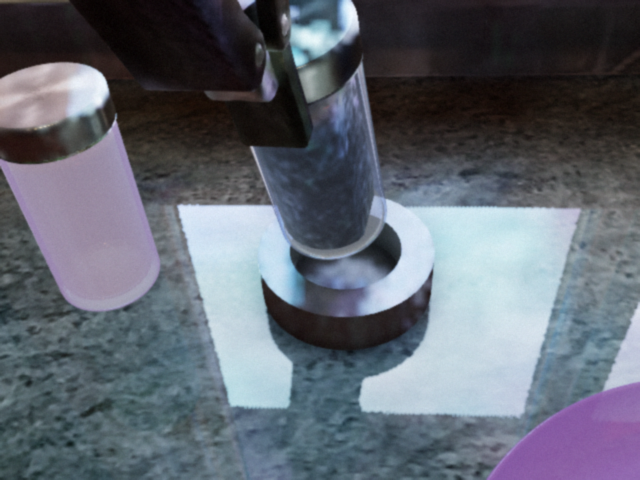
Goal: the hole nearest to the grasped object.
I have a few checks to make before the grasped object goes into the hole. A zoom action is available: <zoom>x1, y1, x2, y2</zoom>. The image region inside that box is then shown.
<zoom>190, 70, 510, 390</zoom>
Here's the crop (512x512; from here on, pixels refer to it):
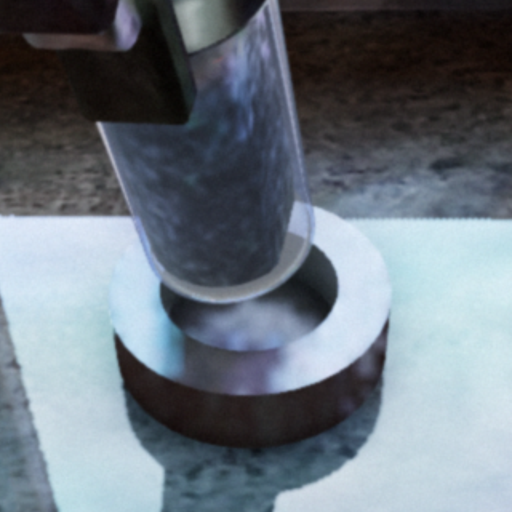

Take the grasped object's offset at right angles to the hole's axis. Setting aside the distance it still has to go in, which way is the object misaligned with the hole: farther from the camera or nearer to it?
Farther

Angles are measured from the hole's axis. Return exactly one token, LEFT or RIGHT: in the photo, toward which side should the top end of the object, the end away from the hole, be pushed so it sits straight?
RIGHT

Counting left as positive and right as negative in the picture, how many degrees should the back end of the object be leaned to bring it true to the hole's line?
-8°

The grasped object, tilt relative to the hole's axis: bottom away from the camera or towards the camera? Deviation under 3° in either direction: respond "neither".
away
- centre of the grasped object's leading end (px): [231, 239]
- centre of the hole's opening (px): [248, 284]
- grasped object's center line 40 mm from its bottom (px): [200, 126]
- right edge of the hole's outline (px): [338, 280]
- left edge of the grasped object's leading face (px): [150, 250]
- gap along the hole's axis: 7.8 mm
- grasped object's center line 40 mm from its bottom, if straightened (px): [224, 107]
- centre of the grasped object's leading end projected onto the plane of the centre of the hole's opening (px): [232, 262]
